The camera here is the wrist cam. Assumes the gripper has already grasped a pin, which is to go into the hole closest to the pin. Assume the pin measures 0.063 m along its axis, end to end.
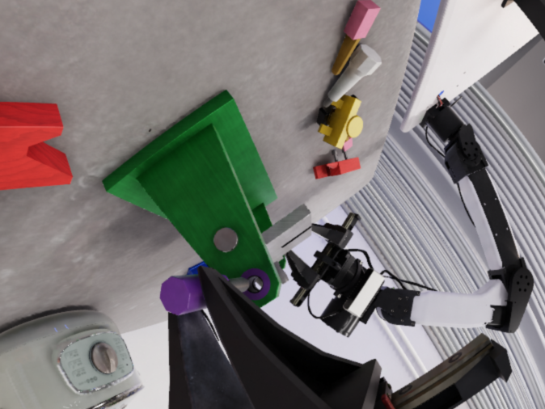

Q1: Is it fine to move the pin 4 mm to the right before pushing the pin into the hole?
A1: No. Tilt the pin's rear end 12° to the right and 4° toward the top of the picture, pivoting on its leading end. Then make that move, and push it straight in.
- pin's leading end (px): [244, 284]
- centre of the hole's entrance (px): [254, 284]
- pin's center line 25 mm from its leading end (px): [222, 287]
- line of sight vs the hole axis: 11°
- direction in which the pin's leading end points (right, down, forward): [0.42, 0.15, 0.90]
